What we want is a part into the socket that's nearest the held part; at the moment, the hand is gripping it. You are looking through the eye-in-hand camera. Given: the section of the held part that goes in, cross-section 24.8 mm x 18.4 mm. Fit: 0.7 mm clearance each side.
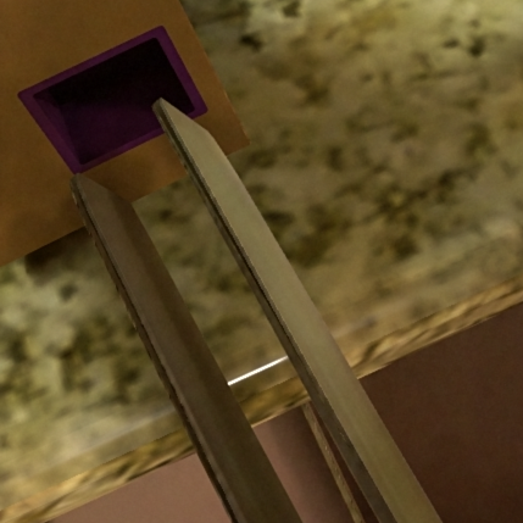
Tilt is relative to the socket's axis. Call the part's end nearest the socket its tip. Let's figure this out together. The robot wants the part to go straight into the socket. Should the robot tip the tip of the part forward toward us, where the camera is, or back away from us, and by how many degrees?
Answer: Back away from us, 7 degrees.

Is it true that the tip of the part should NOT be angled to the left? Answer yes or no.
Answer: yes

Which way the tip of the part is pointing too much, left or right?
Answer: It points too much to the left.

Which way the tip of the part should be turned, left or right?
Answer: It should be turned to the right.

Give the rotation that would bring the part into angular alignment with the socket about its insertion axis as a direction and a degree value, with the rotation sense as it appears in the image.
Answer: clockwise 19 deg

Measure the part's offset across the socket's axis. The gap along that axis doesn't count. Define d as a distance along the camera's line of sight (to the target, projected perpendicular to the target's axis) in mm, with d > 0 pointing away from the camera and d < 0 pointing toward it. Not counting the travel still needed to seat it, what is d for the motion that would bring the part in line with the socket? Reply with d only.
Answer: -4.3

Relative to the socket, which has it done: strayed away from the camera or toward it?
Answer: away

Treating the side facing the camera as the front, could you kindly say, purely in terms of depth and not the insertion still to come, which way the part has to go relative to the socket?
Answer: Toward the front
